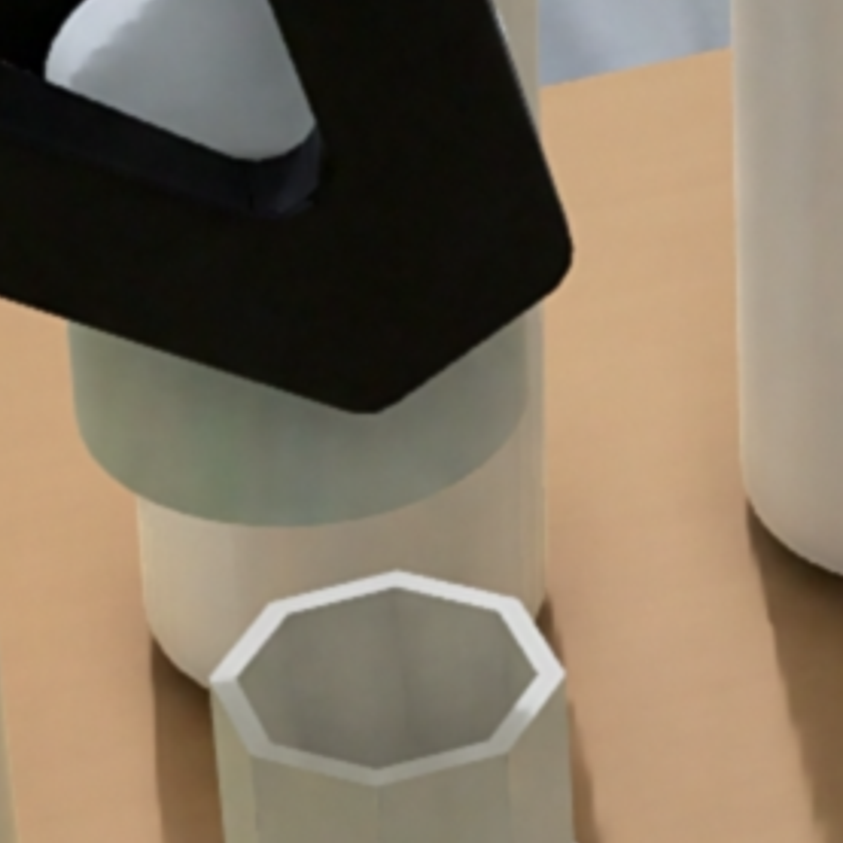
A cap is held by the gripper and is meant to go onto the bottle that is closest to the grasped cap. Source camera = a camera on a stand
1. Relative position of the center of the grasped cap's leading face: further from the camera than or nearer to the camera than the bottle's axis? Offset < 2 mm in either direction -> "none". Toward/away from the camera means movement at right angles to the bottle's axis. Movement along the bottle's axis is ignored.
Further
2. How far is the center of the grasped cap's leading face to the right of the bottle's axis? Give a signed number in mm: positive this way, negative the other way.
-3
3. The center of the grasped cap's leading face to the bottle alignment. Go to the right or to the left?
Right
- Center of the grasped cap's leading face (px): [302, 399]
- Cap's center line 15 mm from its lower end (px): [284, 167]
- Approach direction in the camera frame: [0.09, 0.78, 0.62]
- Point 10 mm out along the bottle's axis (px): [376, 532]
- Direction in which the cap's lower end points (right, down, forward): [0.09, 0.78, 0.62]
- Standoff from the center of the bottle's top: 17 mm
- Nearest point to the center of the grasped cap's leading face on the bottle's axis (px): [368, 427]
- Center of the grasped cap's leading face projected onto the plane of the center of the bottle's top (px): [323, 648]
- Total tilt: 0 degrees
